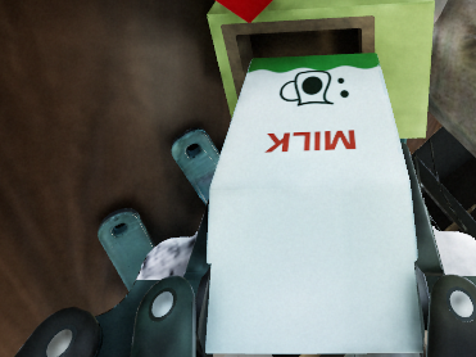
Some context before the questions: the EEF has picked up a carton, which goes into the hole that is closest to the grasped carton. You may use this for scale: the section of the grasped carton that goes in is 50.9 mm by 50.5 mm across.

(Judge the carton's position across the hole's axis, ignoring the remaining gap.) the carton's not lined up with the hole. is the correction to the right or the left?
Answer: to the left
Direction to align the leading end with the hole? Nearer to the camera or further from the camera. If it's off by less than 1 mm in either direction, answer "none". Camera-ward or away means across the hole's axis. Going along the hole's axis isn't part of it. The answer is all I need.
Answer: Nearer
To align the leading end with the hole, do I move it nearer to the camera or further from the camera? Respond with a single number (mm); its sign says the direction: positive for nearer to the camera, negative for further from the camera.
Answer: 2
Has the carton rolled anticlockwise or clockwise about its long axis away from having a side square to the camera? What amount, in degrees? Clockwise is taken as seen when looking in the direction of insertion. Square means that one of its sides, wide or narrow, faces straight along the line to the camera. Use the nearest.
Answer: Anticlockwise, 5.3°
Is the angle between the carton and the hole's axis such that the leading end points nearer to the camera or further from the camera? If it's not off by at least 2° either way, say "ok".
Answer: ok
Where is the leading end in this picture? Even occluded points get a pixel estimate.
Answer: [318, 102]
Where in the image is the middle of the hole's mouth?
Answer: [303, 82]
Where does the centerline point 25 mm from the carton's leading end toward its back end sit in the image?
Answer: [317, 153]
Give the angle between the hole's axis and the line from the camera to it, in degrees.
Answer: 39.8°
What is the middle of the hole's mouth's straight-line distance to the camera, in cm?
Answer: 15.9 cm
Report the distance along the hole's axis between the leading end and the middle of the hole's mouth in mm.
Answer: 10 mm
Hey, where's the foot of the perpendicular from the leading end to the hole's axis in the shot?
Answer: [302, 98]
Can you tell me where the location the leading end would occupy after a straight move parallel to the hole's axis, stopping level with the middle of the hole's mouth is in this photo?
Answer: [318, 87]
